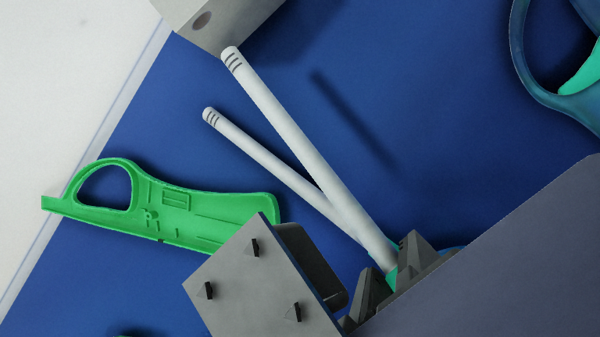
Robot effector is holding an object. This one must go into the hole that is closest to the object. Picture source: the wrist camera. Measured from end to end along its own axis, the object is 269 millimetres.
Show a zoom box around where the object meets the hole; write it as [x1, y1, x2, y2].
[180, 0, 300, 120]
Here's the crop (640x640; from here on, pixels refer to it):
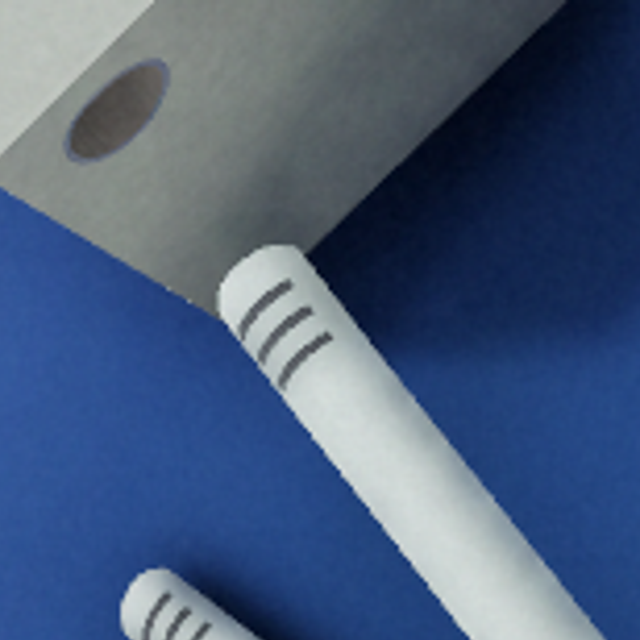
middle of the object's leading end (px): x=251, y=273
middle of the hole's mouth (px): x=118, y=112
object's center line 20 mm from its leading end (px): x=407, y=461
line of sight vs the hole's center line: 60.0 degrees
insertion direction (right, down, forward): [-0.63, -0.75, 0.19]
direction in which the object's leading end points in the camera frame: [-0.62, -0.76, 0.21]
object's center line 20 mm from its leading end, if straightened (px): x=411, y=461
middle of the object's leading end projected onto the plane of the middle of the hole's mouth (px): x=132, y=132
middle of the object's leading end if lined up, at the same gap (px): x=239, y=255
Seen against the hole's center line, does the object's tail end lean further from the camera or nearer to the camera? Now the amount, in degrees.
nearer, 1.2 degrees
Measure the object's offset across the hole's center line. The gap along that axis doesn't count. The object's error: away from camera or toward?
Away from the camera.
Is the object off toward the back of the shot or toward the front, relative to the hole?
Toward the back
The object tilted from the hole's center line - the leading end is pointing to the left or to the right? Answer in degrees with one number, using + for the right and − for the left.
0.5
